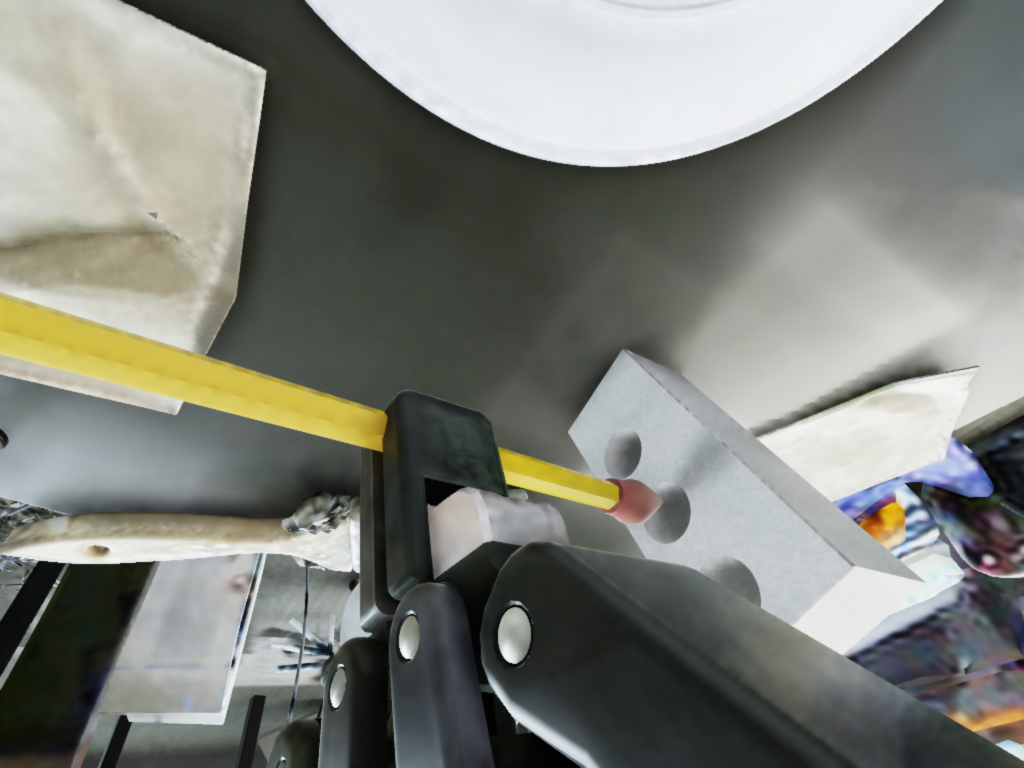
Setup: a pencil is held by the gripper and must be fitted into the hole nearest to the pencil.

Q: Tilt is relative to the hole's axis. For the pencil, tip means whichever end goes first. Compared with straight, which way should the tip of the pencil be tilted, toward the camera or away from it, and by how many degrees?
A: Toward the camera, 8.6°
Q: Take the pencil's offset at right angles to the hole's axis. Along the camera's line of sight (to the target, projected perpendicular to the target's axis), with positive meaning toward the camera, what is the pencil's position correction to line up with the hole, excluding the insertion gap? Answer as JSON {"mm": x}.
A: {"mm": 2.1}
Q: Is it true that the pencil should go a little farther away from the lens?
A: No
